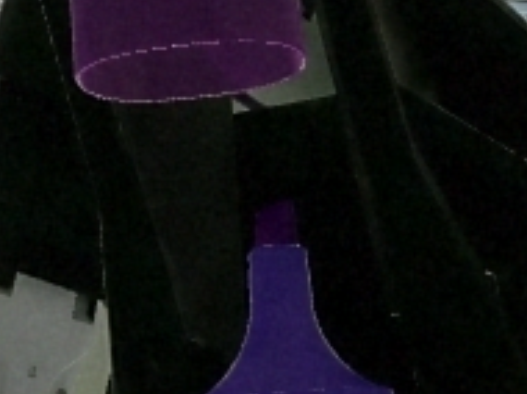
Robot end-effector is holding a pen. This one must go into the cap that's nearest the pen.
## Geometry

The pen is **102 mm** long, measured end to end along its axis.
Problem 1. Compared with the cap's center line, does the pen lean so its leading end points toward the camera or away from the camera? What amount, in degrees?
1° toward
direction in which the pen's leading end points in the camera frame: [-0.07, -1.00, 0.01]
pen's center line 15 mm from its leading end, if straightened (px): [284, 314]

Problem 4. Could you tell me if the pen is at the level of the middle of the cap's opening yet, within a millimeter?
no
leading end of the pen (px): [274, 200]
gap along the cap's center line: 11.0 mm

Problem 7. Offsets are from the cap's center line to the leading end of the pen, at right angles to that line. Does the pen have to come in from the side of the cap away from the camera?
Yes

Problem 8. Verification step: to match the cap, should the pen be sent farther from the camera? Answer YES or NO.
NO
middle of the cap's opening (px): [192, 72]
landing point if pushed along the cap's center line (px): [267, 117]
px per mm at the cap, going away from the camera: 3.4
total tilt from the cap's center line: 1°
